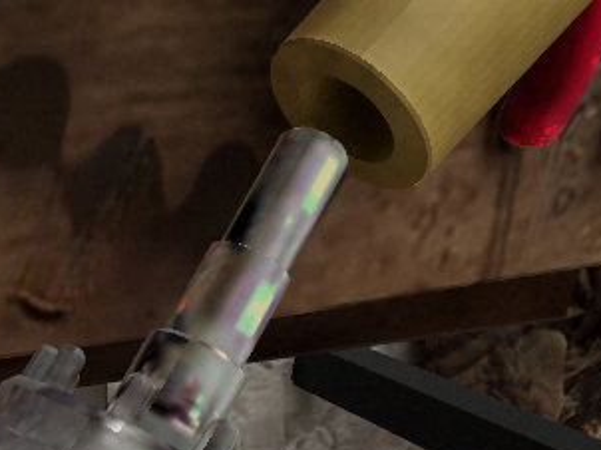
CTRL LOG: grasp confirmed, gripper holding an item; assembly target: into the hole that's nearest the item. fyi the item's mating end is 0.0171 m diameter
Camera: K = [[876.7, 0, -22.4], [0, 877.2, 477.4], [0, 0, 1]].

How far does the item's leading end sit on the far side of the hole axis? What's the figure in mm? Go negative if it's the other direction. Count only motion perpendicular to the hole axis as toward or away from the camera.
-9
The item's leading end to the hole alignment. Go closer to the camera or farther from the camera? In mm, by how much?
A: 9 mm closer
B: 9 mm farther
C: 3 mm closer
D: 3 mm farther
B
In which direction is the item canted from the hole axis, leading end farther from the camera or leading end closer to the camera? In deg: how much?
2° farther
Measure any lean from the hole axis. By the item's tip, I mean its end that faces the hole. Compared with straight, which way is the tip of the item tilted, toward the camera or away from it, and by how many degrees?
Away from the camera, 2°
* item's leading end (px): (316, 145)
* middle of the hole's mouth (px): (345, 119)
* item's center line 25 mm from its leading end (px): (238, 285)
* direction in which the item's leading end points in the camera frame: [0.49, -0.87, -0.04]
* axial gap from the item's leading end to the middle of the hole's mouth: 10 mm
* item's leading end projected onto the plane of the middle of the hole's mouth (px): (361, 97)
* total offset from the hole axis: 9 mm
